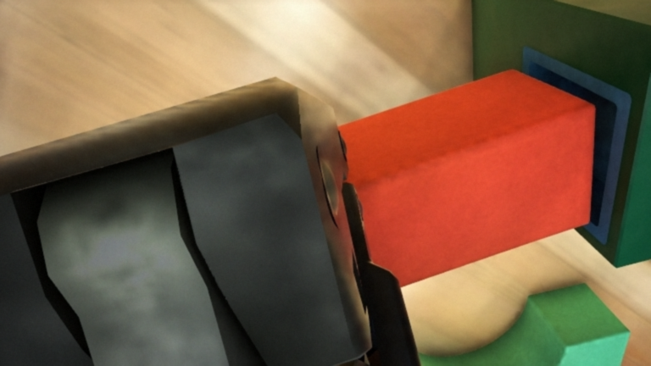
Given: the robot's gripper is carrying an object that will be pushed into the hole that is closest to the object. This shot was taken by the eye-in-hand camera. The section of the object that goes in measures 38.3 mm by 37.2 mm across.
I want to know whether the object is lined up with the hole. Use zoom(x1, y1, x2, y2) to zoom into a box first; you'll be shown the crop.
zoom(291, 0, 651, 360)
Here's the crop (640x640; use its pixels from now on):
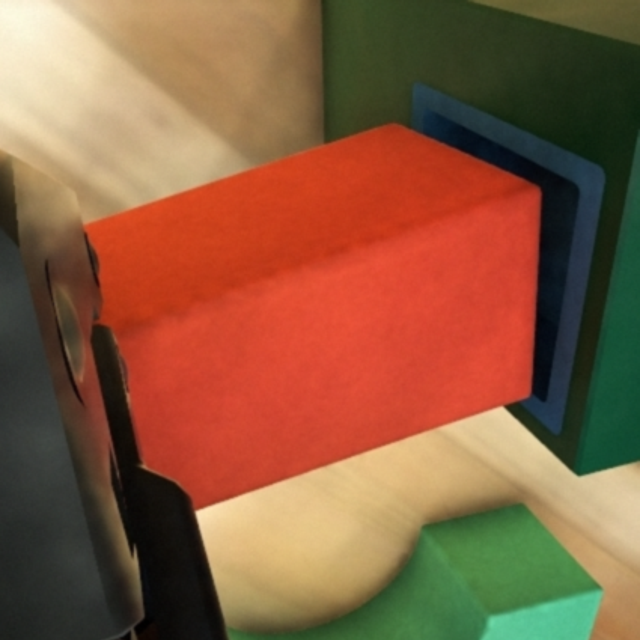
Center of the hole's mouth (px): [481, 249]
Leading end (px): [462, 251]
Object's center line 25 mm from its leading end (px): [323, 296]
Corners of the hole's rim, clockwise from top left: [424, 106], [581, 184], [546, 406], [415, 291]
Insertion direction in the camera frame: [0.97, -0.24, 0.03]
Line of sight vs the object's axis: 61 degrees
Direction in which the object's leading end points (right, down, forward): [0.95, -0.31, 0.03]
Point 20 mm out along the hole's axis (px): [368, 277]
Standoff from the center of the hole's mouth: 3 mm
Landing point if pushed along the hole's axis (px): [480, 246]
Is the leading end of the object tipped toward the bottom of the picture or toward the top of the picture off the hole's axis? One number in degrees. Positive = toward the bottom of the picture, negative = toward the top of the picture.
-4
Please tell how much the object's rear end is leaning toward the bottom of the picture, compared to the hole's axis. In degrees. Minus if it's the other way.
4
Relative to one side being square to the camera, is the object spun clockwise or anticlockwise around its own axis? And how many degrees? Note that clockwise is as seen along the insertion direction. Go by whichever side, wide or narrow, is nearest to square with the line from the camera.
33 degrees clockwise
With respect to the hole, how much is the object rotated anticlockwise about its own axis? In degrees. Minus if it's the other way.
2
